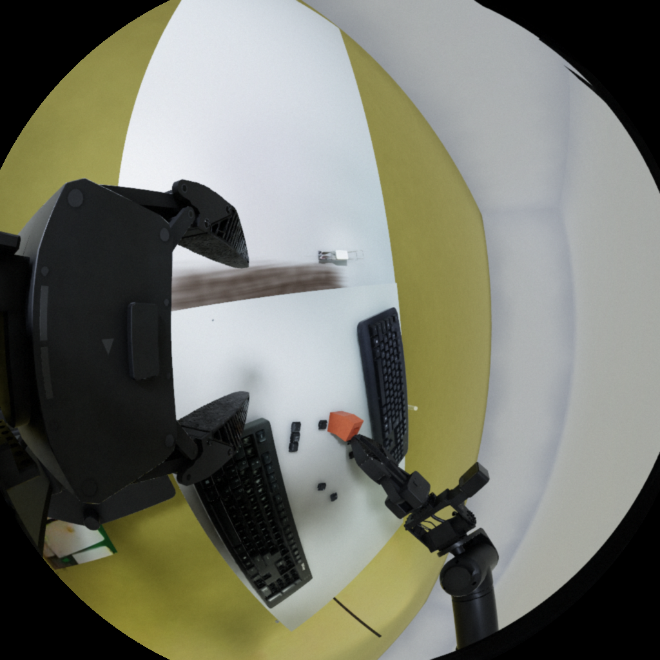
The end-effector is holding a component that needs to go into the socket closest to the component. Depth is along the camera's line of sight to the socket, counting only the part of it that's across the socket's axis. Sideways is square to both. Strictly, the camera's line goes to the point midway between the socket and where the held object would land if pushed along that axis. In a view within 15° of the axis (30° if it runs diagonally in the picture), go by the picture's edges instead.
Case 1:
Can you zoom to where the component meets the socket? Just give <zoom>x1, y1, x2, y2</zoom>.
<zoom>320, 380, 420, 480</zoom>
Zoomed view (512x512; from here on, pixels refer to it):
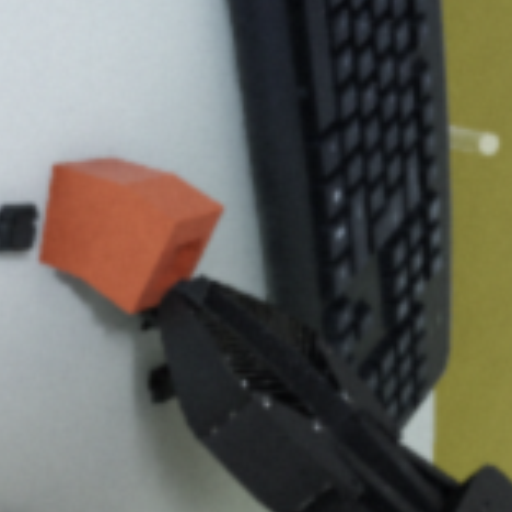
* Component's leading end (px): (172, 292)

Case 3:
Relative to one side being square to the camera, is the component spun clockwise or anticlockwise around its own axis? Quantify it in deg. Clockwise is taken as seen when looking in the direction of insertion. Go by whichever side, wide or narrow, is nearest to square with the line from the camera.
Hard to tell from this view: somewhere between 14 degrees anticlockwise and 46 degrees anticlockwise. A closer look or another angle would help.

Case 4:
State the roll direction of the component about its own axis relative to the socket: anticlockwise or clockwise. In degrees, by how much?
Unclear from this view: probably between 4 degrees anticlockwise and 35 degrees anticlockwise. I'd look again from closer, or from another side.
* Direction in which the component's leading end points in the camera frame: [-0.79, -0.37, 0.50]
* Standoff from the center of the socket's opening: 0.0031 m
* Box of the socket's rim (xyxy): [152, 237, 202, 291]

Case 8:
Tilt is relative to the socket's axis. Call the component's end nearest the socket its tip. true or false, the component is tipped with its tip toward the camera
true

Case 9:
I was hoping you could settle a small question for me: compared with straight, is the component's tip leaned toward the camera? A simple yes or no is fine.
Yes
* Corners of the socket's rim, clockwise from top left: (174, 246), (202, 237), (181, 282), (152, 291)
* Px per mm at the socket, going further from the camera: 1.0
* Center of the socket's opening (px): (178, 264)
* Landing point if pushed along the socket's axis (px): (165, 287)
